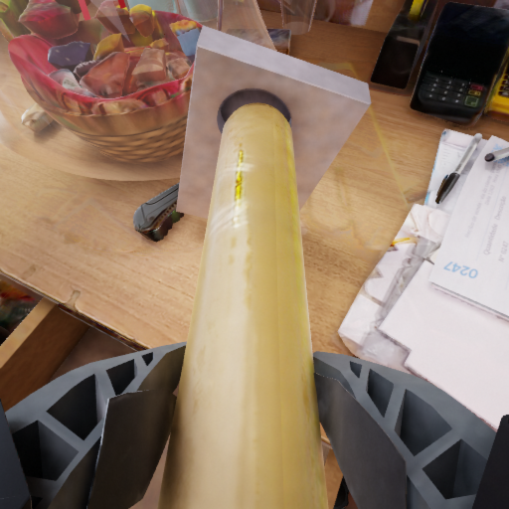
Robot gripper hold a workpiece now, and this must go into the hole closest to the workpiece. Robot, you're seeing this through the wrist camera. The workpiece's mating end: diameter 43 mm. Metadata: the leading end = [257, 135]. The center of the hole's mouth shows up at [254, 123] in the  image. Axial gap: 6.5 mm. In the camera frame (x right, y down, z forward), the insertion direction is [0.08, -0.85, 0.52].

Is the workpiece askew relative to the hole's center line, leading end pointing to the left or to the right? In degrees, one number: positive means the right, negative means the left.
-2

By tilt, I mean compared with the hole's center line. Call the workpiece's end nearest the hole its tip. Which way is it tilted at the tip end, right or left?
left

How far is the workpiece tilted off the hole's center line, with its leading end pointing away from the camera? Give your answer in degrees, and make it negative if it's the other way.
9

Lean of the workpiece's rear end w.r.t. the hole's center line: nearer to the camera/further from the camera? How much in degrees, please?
nearer, 9°

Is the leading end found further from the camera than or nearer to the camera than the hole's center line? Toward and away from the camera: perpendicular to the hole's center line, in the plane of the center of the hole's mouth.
further

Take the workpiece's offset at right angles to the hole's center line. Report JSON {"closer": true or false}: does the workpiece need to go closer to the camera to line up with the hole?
{"closer": true}

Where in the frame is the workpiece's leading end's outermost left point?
[225, 131]

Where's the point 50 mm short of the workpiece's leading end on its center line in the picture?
[255, 185]

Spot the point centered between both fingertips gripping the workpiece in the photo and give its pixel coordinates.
[248, 368]

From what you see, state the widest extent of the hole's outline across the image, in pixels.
75 px

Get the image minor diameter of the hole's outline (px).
64 px

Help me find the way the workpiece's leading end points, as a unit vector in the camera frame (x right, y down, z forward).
[0.03, -0.77, 0.64]

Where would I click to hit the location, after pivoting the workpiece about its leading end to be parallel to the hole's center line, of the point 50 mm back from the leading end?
[249, 196]

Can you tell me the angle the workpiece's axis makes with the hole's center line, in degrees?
9°
